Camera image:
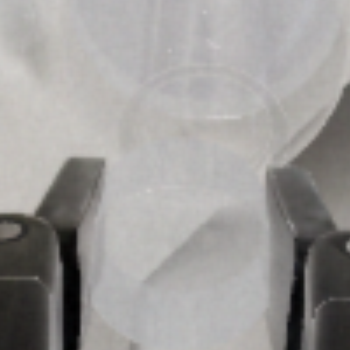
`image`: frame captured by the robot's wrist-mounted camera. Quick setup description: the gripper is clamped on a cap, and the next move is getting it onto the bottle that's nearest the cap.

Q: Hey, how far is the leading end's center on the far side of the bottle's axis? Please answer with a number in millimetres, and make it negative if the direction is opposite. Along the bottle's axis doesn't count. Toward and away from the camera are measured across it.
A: -0.4

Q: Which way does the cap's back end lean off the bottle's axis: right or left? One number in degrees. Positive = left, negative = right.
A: -1

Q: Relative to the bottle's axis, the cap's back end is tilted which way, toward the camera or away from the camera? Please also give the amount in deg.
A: 12 degrees toward

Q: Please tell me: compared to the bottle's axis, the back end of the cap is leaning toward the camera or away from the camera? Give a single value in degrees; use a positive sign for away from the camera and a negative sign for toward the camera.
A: -12
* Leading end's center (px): (182, 217)
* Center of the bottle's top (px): (202, 143)
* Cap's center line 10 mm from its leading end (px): (180, 247)
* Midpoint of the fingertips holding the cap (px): (182, 211)
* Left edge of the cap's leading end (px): (94, 214)
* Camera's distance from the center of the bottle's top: 15.7 cm
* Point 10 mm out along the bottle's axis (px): (201, 174)
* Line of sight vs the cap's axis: 28 degrees
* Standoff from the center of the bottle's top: 23.5 mm
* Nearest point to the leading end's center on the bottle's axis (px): (200, 220)
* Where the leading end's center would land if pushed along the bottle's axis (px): (186, 140)
